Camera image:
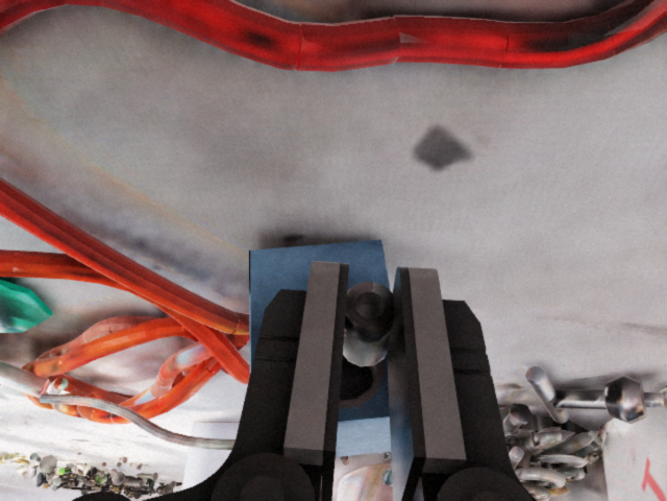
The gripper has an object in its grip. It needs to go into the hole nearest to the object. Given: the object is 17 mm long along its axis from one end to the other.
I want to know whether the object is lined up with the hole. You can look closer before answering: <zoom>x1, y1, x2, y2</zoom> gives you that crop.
<zoom>290, 270, 460, 440</zoom>
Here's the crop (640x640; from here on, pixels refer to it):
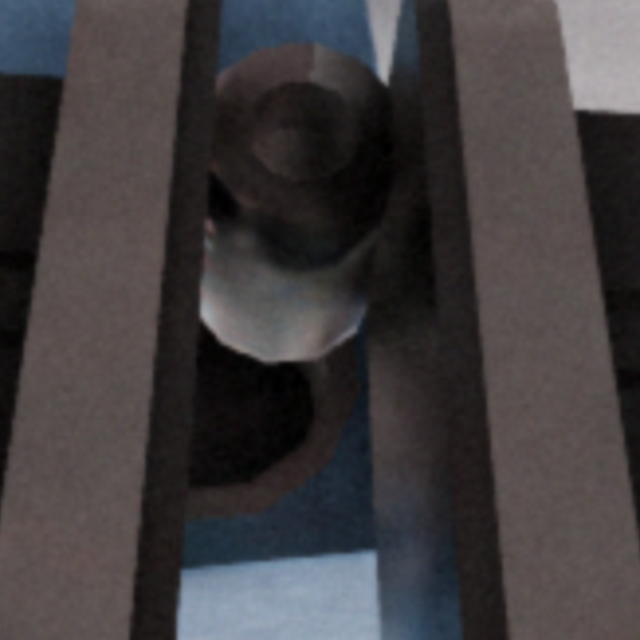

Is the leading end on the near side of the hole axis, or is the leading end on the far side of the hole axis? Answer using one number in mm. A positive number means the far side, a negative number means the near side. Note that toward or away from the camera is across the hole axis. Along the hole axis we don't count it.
4.1

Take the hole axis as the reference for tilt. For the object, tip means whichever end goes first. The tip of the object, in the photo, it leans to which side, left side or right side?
left

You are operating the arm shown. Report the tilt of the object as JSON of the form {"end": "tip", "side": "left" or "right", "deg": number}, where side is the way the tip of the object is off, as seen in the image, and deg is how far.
{"end": "tip", "side": "left", "deg": 1.6}

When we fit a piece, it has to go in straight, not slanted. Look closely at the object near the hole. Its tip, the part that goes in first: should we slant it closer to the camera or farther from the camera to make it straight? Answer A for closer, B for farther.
B

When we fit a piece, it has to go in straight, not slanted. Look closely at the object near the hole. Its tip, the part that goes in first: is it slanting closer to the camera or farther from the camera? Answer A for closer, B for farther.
A
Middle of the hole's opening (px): (200,363)
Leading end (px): (278,287)
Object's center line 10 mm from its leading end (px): (291,201)
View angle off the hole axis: 20.6 deg
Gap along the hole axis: 1.6 mm
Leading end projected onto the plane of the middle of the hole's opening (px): (277,298)
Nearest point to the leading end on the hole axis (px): (200,352)
